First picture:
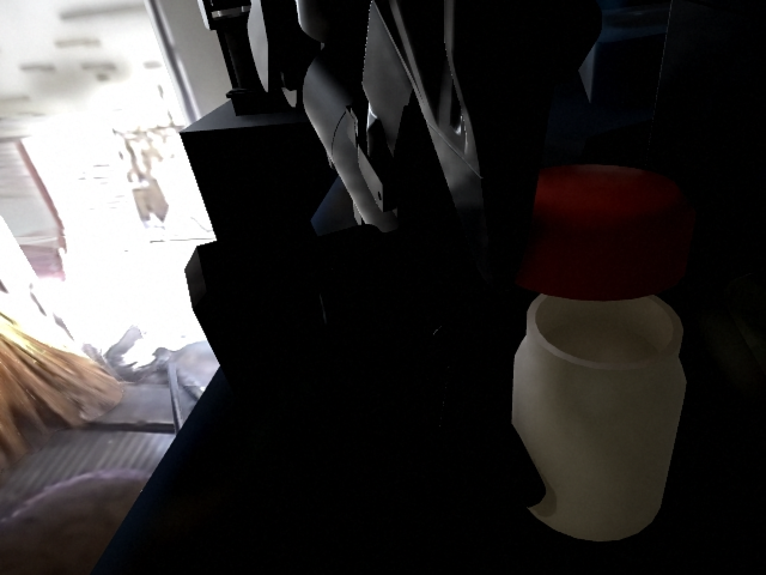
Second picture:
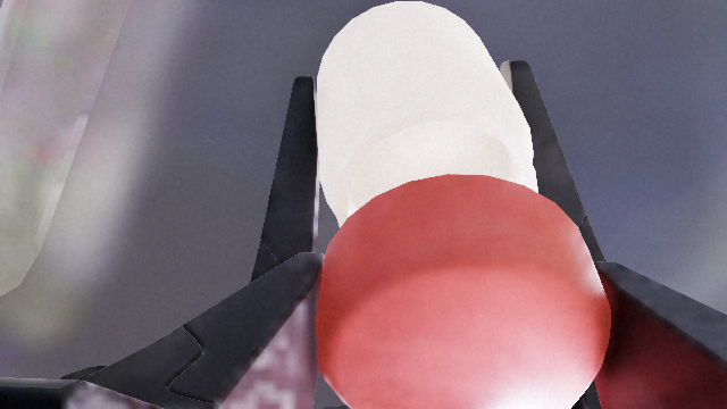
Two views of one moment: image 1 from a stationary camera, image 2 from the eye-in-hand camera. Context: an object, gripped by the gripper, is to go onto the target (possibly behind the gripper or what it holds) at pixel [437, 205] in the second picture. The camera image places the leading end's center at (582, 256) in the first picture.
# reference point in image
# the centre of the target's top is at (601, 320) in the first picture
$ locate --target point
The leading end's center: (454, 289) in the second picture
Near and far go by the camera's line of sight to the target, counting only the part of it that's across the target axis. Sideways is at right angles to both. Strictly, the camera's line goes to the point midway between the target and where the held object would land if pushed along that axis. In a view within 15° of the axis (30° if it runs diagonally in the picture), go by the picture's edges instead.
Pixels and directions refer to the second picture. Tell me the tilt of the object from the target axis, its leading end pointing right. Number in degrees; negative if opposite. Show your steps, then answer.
Leading end at (454, 289)
10 mm back along its center line: (459, 334)
If it were straight, that would be at (464, 330)
The difference has a component of 6.7 px left
At about 7.0 px/mm, that's 6.7 / 7.0 = 1.0 mm
Its back end leans asin(1.0 / 10) = 6° that way, so its leading end points right
Answer: 6
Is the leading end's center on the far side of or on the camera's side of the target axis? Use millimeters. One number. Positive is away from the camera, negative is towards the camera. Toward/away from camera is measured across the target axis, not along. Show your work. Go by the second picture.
The second picture: leading end at (454, 289), target at (437, 205)
The first picture: leading end at (582, 256), target at (601, 320)
Let g be the gap along the axis, d the offset away from the second picture's camera, and s the offset to the right in the second picture
s ≈ -0.9 mm
In the second picture it looks 13.2 mm out along the axis: 0.5 g + 0.87 d + 0.01 s = 13.2
In the first picture it looks 14.0 mm out along the axis: 0.8 g + 0.34 d - 0.49 s = 14.0
Solving: g = 13.9 mm, d = 7.2 mm
Answer: 7.2
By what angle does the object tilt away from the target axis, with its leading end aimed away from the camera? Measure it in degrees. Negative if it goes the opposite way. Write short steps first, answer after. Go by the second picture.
If it were straight, the object would be seen about 37° from end-on
It's seen about 41° from end-on
Its back end leans 41 - 37 = 4° away from the camera, so its leading end points towards the camera
Answer: -4
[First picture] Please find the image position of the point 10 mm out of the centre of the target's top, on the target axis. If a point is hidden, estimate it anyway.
(605, 284)
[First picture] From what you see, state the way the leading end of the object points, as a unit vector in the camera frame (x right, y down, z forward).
[0.09, 0.88, 0.46]
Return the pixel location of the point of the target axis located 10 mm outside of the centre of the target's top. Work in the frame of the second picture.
(445, 236)
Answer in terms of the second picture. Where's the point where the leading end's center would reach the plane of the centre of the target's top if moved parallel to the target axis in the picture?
(441, 242)
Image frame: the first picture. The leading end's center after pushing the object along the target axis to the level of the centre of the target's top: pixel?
(578, 304)
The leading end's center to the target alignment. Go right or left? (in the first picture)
Right
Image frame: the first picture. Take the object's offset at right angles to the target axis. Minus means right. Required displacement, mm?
-5.4 mm
